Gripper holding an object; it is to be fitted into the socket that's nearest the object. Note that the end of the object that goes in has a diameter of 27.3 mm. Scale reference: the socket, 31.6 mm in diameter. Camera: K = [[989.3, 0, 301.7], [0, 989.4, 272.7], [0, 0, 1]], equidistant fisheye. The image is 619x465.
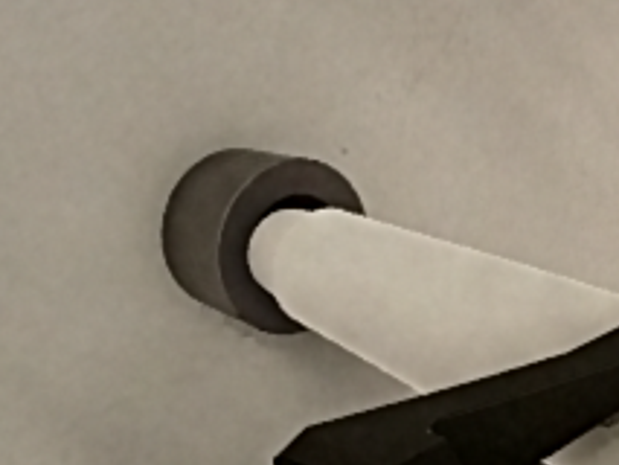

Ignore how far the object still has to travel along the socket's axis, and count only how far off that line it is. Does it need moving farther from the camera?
Yes.

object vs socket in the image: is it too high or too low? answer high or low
low

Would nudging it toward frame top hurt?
No

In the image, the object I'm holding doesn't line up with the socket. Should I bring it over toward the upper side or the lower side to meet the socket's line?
upper

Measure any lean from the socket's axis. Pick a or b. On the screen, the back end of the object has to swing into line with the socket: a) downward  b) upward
b

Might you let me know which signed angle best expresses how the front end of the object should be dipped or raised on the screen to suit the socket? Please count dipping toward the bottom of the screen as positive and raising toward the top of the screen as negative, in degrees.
+3°

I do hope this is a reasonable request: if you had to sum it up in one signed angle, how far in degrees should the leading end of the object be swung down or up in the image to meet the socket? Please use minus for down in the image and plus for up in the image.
-3°

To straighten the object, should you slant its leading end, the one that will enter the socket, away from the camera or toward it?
toward
